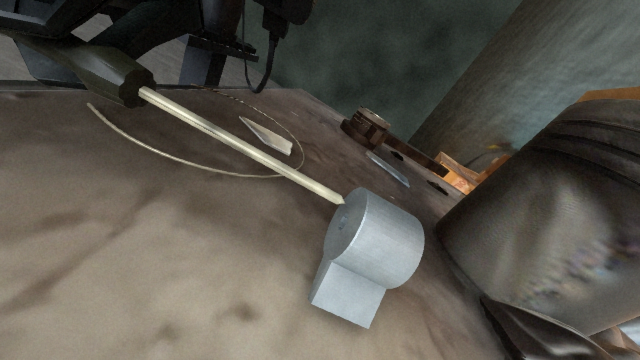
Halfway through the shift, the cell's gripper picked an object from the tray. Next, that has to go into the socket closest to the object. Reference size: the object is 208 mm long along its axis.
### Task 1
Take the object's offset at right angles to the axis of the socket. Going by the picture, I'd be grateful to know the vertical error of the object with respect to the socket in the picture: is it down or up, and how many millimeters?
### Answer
Up, 6.6 mm

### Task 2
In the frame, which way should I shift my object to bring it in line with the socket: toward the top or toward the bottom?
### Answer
bottom
